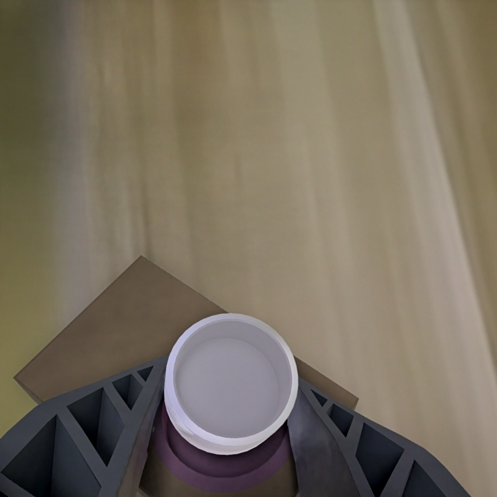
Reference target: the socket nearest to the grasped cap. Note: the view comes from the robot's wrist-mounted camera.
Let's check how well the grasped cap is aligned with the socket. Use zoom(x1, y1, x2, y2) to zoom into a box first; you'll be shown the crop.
zoom(90, 247, 340, 497)
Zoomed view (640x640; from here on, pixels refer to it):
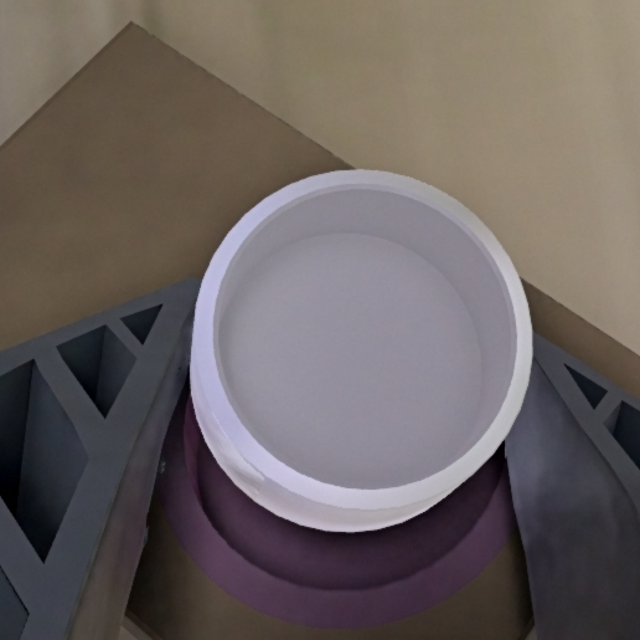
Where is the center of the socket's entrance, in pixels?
(346, 419)
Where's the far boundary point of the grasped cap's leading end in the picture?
(328, 220)
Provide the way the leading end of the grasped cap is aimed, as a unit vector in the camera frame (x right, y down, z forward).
[-0.16, 0.46, 0.88]
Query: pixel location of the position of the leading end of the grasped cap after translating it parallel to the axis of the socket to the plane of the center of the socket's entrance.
(349, 394)
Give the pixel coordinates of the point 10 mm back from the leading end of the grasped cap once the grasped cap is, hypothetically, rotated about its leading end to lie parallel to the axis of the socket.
(339, 323)
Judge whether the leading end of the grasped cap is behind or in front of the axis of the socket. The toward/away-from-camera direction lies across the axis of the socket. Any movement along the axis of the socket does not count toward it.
Behind
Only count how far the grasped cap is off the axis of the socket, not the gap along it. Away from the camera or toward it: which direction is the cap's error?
Away from the camera.
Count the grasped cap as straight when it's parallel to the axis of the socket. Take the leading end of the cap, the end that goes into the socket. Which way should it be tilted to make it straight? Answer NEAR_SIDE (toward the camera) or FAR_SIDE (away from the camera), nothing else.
NEAR_SIDE
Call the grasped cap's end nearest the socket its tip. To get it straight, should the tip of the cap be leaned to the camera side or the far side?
Lean it 10° to the camera side.
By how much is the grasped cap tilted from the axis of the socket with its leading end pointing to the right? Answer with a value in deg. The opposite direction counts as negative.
-9
